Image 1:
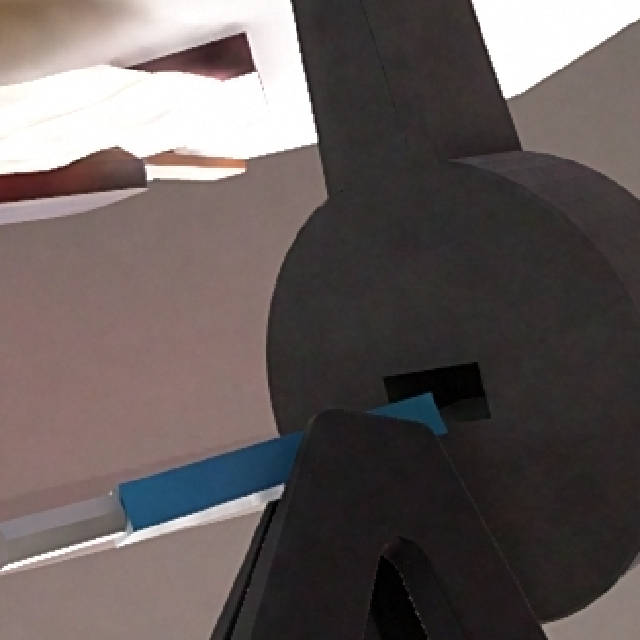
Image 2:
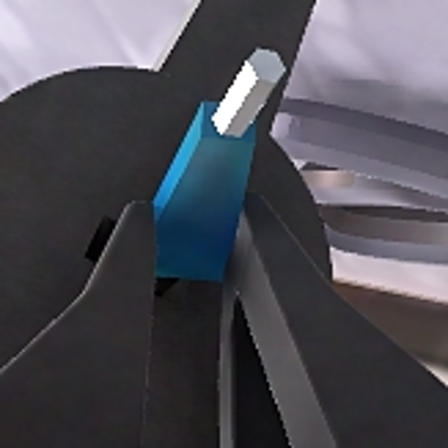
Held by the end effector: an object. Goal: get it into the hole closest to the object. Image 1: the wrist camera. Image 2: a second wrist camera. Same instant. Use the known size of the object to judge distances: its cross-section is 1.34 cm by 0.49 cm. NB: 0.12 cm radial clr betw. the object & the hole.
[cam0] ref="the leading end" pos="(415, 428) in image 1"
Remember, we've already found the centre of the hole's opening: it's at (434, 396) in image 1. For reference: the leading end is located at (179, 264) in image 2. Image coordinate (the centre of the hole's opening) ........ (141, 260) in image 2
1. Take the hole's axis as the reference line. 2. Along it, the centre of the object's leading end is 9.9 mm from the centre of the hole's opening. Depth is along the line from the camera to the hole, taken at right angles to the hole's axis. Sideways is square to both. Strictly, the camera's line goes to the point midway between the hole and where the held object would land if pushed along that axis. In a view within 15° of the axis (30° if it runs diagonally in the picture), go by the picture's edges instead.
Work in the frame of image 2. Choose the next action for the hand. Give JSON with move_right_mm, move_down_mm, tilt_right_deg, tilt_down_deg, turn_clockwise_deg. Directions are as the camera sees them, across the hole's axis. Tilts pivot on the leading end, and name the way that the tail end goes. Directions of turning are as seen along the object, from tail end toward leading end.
{"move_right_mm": -2.6, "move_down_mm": -3.1, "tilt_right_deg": 9, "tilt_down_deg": 8, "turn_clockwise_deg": 17}
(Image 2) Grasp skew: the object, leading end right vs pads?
No
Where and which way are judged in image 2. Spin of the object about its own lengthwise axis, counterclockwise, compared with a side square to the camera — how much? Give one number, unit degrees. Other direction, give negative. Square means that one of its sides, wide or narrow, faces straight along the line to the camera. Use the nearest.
+14
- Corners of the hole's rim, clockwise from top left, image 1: (381, 376), (477, 361), (492, 418), (395, 429)
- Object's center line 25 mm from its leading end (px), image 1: (243, 479)
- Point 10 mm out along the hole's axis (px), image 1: (389, 416)
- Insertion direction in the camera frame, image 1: [0.65, -0.12, 0.75]
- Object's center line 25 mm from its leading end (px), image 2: (210, 181)
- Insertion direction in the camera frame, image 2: [-0.37, 0.28, 0.88]
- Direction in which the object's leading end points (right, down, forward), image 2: [-0.21, 0.43, 0.88]
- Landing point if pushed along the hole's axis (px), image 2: (157, 282)
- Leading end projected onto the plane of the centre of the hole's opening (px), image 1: (460, 407)
